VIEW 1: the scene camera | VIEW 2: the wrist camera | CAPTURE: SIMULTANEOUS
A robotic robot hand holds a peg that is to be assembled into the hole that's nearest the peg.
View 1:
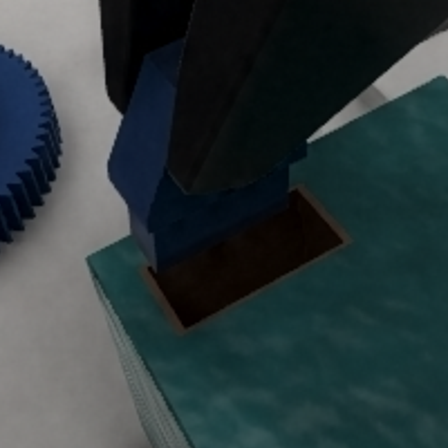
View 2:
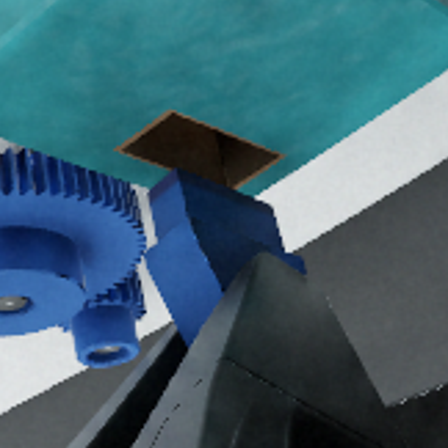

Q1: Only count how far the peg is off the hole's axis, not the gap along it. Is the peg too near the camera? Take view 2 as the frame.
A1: No
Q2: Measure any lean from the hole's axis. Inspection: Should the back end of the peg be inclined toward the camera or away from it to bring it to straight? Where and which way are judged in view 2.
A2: The back end should be inclined 7.0° away from the camera.
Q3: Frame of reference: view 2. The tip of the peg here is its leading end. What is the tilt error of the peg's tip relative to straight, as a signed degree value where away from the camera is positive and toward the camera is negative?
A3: +7.0°
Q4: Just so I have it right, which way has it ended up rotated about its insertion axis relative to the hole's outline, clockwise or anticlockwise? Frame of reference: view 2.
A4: Anticlockwise
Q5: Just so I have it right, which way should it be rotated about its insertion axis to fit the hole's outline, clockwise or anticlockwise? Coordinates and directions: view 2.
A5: Clockwise
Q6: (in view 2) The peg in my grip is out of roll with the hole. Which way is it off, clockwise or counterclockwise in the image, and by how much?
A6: Counterclockwise, by 2.9°.
